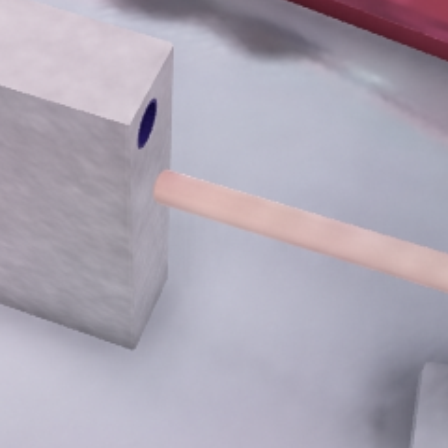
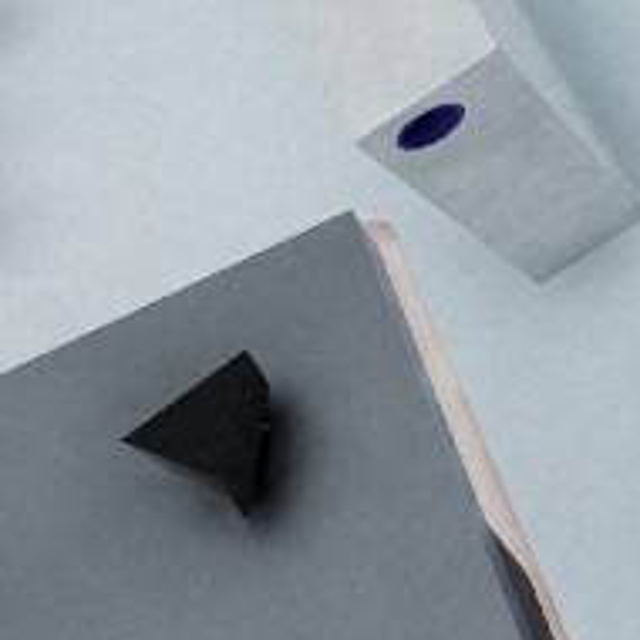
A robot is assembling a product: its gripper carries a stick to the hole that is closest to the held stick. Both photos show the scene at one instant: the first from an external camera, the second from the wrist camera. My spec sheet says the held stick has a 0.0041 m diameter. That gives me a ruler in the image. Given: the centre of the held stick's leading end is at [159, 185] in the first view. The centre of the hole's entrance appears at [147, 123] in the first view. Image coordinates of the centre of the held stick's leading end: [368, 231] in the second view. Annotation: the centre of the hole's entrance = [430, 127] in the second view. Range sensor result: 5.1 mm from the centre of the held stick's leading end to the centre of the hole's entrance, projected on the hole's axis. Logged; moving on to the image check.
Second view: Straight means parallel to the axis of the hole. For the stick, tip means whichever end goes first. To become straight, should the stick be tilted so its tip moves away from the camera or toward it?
It should be tilted so its tip moves toward the camera.
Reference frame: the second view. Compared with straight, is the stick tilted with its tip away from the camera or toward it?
It's tilted with its tip away from the camera.
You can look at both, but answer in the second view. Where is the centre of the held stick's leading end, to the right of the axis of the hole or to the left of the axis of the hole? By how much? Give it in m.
0.0091 m left
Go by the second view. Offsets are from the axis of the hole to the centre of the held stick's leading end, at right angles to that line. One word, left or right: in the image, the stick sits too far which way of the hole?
left
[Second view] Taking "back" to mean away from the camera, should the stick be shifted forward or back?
forward
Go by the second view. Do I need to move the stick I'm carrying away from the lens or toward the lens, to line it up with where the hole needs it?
I need to move it toward the lens.
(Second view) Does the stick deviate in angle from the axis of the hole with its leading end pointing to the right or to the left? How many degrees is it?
5.5 deg right
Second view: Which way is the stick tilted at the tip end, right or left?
Right
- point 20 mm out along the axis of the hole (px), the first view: [299, 170]
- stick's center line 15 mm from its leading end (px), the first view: [277, 221]
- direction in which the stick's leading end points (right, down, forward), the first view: [-0.93, -0.28, 0.22]
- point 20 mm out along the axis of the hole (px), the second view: [541, 322]
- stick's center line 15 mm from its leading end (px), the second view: [431, 380]
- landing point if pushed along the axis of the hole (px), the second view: [340, 181]
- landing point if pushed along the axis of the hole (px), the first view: [118, 172]
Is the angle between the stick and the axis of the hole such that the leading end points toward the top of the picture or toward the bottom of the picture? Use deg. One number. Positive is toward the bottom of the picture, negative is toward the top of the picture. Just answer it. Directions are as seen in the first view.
0.8
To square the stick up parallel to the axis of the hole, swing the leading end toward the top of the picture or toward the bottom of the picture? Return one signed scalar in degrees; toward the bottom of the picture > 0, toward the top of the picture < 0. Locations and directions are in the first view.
-0.8
